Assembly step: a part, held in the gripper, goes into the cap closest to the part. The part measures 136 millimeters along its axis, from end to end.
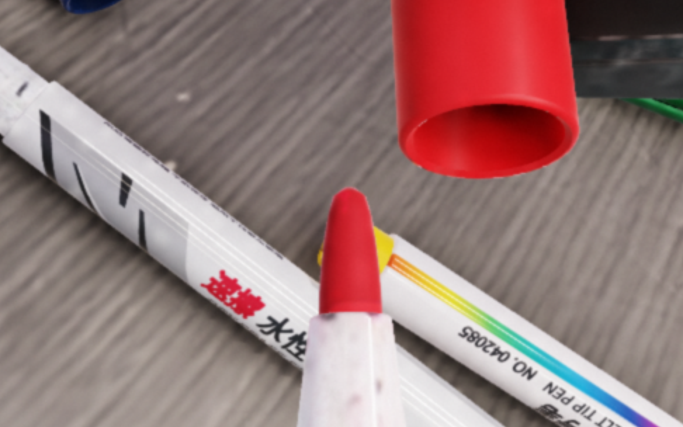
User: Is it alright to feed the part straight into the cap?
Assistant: Not yet. Swing the part's rear end 11 degrees closer to the camera, pivoting on its leading end. Shift the part 8.2 mm right. Then slide it straight in.
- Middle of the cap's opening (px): (488, 143)
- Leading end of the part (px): (349, 188)
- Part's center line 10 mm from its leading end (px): (351, 374)
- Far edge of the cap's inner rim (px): (485, 175)
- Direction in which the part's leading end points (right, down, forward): [-0.02, -0.92, 0.40]
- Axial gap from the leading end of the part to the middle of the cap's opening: 3.1 mm
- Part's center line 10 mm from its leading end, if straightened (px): (349, 368)
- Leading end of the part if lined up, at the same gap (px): (492, 191)
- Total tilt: 11 degrees
